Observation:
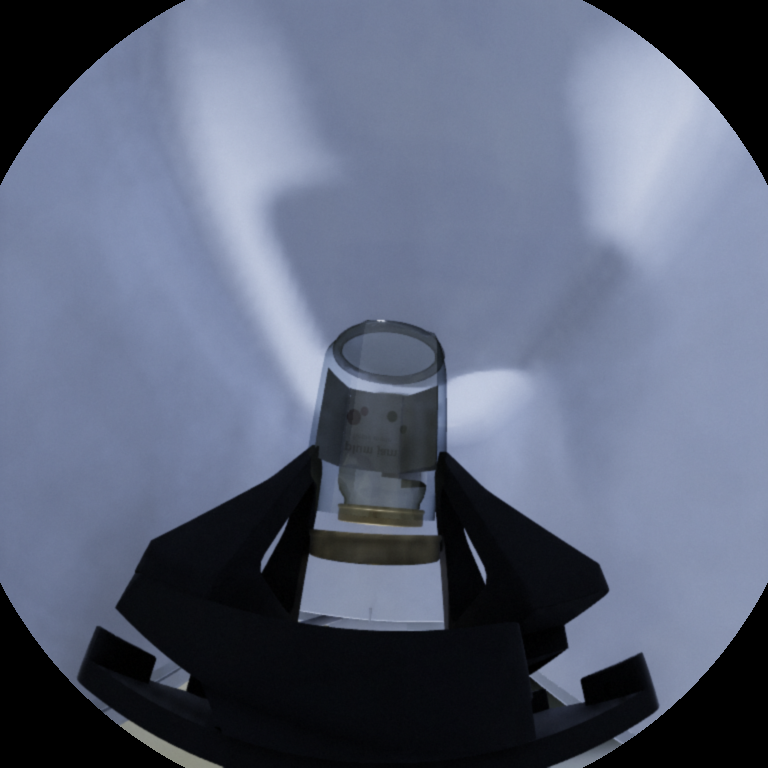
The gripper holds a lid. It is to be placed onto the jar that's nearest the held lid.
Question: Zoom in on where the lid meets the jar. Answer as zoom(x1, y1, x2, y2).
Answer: zoom(250, 430, 480, 660)
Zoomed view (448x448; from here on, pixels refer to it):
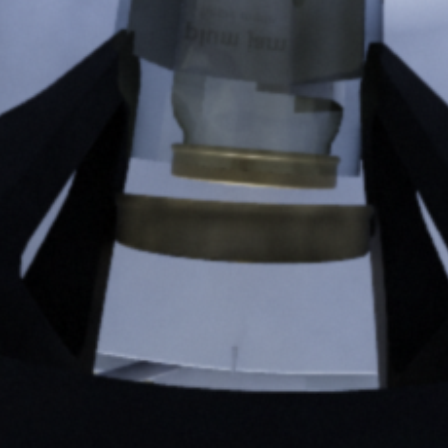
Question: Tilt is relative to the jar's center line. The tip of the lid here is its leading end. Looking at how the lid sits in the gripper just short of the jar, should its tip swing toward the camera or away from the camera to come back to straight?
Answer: Its tip should swing 3.8° toward the camera.
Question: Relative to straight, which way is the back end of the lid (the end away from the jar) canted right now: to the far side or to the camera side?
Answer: Camera side
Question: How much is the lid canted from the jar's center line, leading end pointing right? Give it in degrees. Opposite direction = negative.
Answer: -2.0
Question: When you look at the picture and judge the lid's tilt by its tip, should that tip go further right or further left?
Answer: The tip should go further right.
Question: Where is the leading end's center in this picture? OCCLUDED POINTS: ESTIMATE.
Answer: (244, 203)
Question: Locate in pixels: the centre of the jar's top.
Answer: (242, 170)
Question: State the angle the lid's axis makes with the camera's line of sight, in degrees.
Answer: 89.5
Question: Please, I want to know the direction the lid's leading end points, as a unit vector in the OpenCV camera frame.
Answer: [0.04, -0.87, 0.49]
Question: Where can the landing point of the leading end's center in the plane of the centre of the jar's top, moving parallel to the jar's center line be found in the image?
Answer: (247, 170)
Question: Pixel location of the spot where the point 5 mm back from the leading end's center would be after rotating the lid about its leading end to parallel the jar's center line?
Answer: (242, 228)
